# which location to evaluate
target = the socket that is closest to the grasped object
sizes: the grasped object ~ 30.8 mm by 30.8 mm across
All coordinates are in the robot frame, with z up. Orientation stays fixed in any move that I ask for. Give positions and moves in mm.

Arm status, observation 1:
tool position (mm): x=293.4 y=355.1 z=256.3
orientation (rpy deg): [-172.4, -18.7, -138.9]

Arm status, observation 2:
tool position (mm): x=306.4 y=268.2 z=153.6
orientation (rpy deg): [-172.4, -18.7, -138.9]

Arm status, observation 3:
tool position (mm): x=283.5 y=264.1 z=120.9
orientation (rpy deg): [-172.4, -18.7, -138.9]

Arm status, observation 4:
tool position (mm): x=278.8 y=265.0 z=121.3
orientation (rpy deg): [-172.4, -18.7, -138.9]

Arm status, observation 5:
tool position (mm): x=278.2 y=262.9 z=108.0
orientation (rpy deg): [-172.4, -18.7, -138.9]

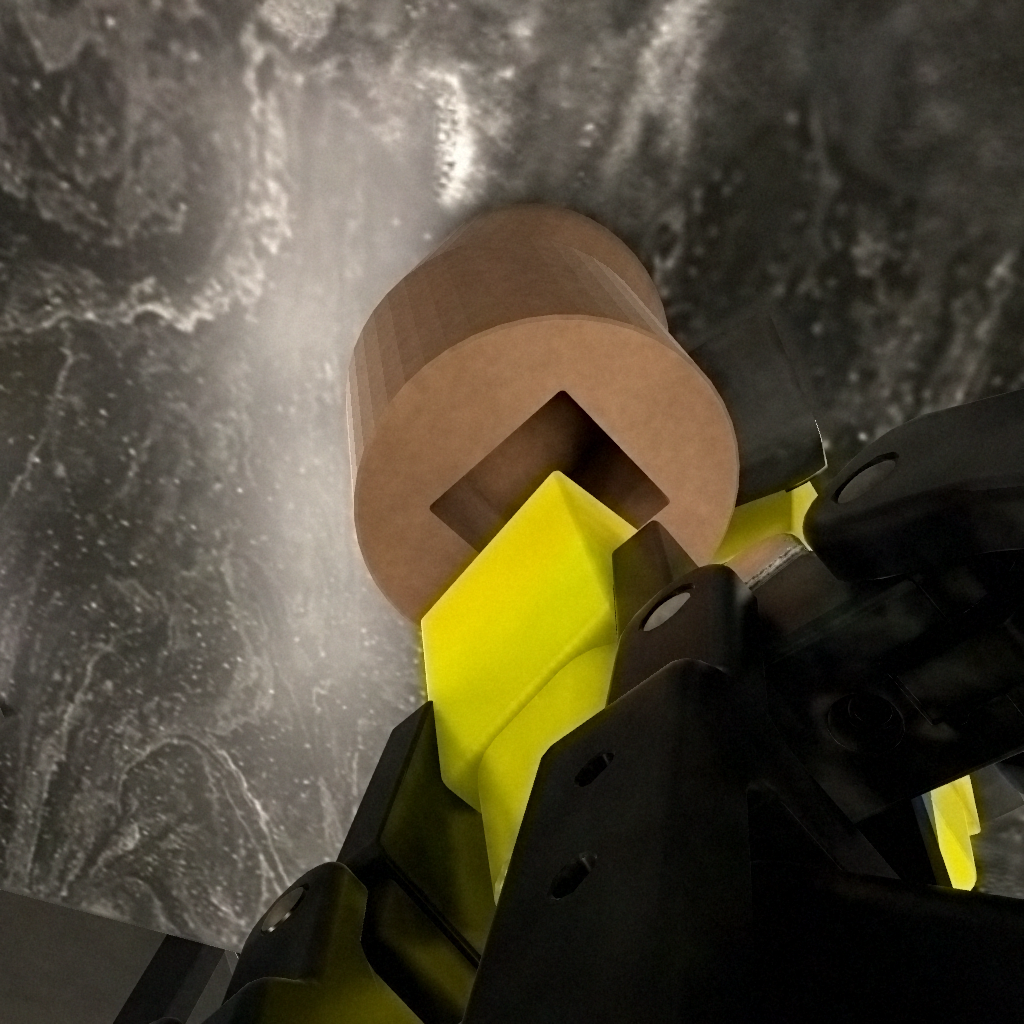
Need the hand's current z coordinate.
108.0 mm
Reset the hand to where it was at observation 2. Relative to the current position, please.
x=28.2 y=5.3 z=45.6
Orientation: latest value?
[-172.4, -18.7, -138.9]
